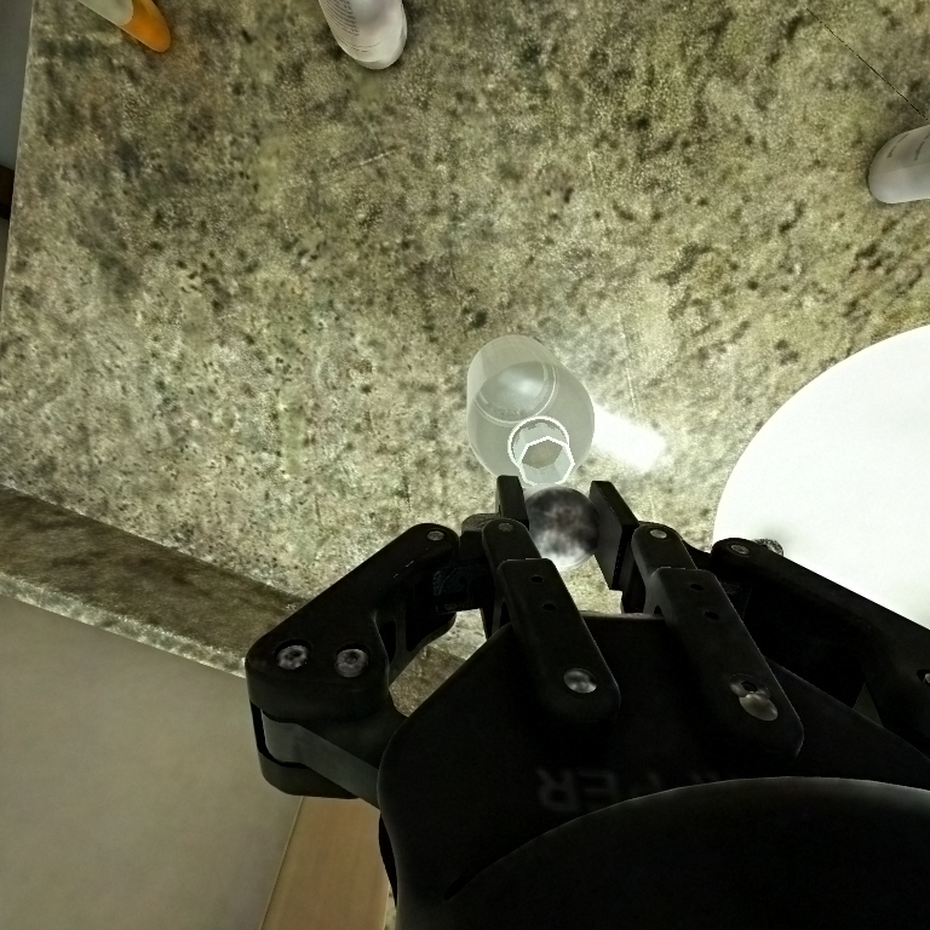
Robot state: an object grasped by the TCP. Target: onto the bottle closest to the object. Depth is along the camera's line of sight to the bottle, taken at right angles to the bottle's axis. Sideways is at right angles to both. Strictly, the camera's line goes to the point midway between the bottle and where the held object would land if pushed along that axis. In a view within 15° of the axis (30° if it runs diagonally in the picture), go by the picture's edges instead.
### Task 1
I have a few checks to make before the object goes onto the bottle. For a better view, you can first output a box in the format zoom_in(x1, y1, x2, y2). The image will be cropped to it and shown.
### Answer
zoom_in(450, 400, 680, 630)
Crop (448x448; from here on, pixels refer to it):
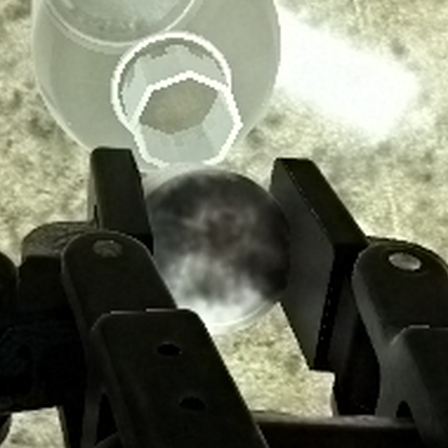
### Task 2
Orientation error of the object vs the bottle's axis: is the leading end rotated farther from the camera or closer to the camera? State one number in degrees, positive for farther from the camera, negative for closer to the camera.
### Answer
+19.2
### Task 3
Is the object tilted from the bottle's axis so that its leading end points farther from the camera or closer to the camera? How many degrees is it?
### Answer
Farther, 19.2°
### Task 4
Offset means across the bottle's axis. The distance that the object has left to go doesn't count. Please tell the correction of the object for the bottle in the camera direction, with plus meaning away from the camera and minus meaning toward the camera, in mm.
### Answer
-13 mm
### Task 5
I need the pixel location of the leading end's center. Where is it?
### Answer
x=189, y=236
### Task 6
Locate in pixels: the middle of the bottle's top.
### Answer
x=185, y=124
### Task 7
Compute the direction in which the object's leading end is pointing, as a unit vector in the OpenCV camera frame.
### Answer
[0.00, -0.01, 1.00]
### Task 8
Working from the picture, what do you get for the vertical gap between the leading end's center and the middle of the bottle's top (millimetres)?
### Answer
22 mm
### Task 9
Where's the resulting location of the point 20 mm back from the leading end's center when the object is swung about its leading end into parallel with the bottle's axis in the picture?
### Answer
x=207, y=292
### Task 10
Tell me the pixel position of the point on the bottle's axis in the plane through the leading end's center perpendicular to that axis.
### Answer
x=203, y=167
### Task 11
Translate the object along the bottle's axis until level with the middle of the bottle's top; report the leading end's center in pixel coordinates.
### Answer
x=174, y=187
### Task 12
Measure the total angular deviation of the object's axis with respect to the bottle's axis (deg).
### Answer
20.7°
